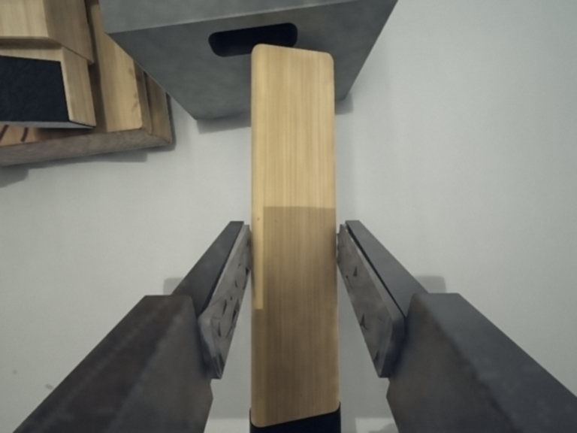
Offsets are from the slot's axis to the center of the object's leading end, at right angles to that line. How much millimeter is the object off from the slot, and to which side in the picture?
12 mm to the right

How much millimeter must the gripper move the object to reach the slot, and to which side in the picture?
12 mm to the left

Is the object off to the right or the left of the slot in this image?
The right

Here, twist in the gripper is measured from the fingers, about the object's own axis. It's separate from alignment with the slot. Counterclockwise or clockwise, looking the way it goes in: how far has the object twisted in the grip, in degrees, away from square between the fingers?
clockwise, 10 degrees

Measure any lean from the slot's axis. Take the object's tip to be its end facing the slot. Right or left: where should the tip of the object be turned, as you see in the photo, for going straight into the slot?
left

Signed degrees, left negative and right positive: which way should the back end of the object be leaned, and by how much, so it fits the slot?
+7°

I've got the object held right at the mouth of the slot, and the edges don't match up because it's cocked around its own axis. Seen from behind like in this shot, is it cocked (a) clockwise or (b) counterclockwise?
a

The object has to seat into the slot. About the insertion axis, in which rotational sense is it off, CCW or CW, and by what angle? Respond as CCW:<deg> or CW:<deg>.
CW:10

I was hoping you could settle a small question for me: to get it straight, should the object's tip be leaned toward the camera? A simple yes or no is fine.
Yes

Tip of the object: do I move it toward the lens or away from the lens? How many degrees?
Toward the lens, 5°

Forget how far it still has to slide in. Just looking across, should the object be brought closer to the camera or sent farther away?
closer

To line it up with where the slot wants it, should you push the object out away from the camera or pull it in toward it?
Pull in

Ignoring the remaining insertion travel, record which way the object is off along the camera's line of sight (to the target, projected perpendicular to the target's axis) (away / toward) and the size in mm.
Away, 3 mm
